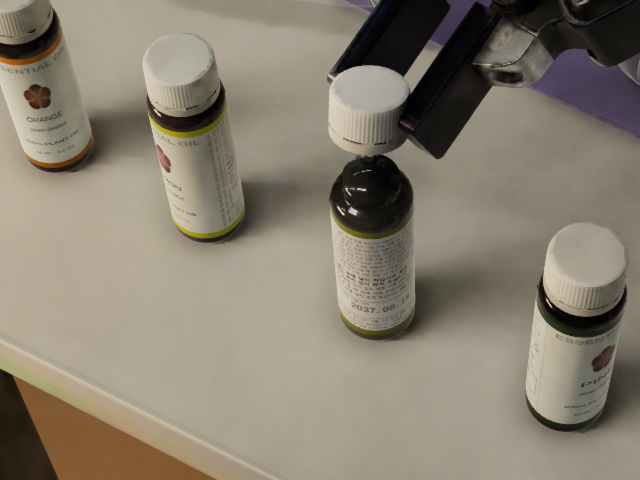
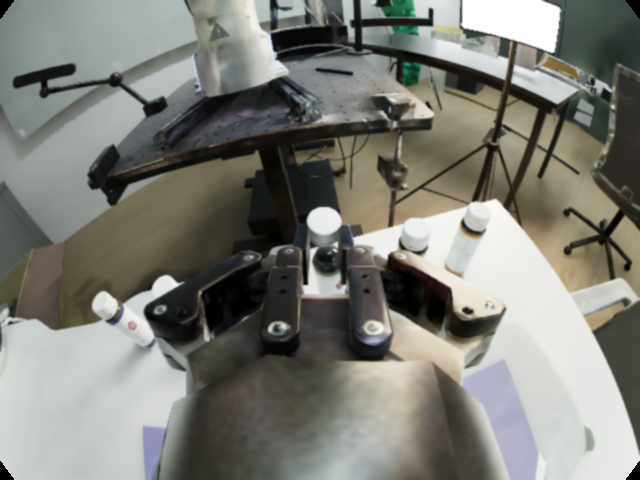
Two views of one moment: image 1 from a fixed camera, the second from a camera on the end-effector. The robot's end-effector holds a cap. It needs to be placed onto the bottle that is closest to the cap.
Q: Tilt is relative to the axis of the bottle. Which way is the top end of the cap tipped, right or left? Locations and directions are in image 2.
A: It's tipped right.

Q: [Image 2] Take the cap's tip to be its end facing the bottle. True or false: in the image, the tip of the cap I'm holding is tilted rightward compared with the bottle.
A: False

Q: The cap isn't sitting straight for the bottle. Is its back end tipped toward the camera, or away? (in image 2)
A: Toward

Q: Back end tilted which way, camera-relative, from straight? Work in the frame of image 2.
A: Toward the camera.
